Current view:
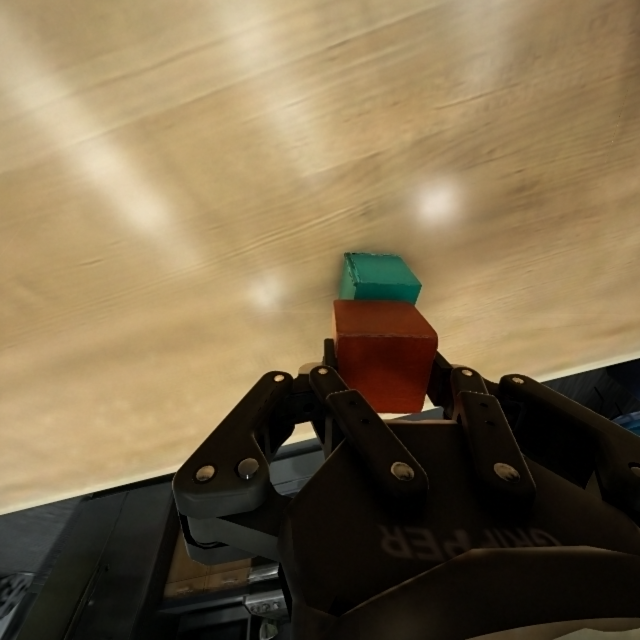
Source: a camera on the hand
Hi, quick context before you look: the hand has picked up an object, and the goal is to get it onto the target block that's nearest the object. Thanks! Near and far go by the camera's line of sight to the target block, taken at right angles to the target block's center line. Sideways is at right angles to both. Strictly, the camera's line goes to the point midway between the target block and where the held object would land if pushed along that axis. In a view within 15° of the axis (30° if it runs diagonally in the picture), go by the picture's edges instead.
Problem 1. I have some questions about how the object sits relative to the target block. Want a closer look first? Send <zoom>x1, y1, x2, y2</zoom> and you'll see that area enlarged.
<zoom>270, 250, 470, 450</zoom>
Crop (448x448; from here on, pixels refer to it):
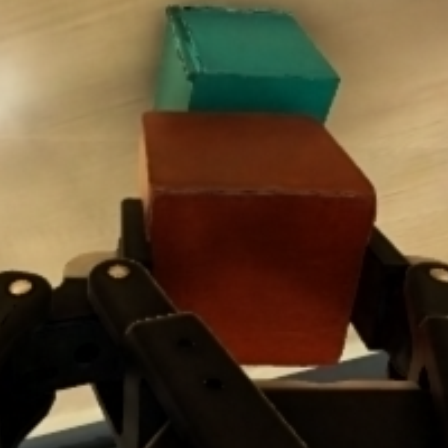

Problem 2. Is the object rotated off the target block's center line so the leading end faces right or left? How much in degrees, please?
0°

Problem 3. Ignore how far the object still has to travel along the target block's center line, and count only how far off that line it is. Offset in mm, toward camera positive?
-6.4 mm

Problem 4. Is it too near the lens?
No

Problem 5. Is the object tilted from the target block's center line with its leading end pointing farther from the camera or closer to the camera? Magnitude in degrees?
14° farther

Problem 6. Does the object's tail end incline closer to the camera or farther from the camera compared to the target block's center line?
closer

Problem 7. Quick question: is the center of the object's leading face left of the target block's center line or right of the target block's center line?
left

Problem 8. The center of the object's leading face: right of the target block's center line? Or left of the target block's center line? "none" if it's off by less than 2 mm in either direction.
left
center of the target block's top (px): [250, 138]
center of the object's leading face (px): [219, 186]
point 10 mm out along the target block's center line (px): [259, 157]
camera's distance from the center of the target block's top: 19.0 cm
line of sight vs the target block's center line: 40°
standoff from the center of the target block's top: 8.1 mm
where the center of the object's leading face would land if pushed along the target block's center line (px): [213, 170]
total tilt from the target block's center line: 14°
